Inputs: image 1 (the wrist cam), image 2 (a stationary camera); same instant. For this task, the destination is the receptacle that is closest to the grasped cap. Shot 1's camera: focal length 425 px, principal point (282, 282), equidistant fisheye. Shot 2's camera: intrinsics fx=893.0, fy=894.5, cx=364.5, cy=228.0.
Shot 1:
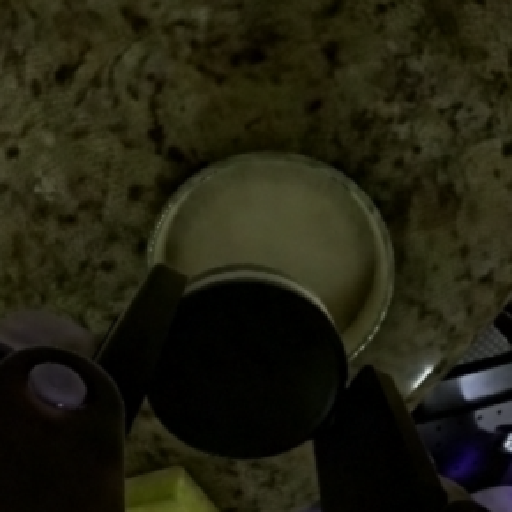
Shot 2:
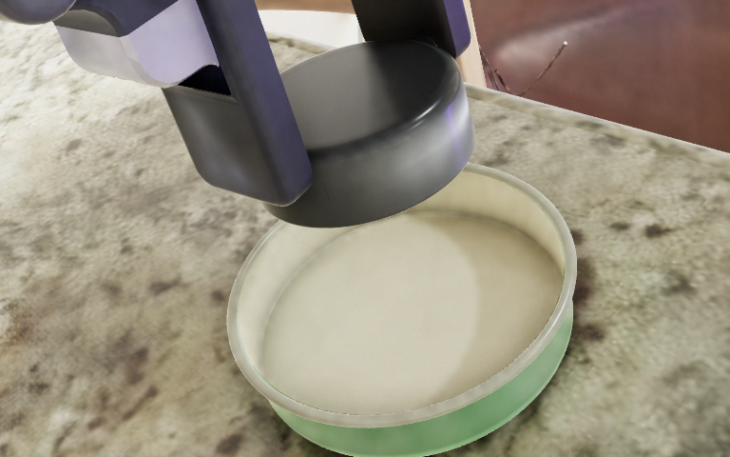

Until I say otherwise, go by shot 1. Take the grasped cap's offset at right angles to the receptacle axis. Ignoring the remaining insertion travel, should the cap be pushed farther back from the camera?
No.
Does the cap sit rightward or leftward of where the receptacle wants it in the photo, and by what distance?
Leftward, 4.9 mm
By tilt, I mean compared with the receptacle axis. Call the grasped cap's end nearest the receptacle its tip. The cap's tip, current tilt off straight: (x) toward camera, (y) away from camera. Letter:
y
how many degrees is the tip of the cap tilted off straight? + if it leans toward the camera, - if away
-2.1°
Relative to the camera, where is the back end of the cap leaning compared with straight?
Toward the camera
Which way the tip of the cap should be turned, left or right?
It should be turned to the right.
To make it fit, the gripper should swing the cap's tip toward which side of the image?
Right
